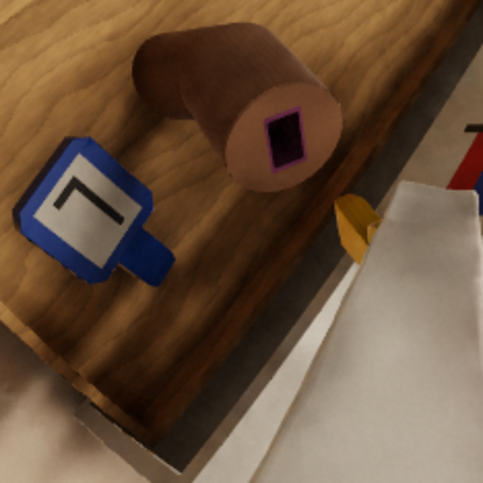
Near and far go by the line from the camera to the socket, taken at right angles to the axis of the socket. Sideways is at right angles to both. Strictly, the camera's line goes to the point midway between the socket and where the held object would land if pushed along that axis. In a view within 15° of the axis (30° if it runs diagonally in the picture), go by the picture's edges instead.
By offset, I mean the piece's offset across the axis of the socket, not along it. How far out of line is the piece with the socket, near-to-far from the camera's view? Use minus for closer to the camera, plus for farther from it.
+6.7 mm
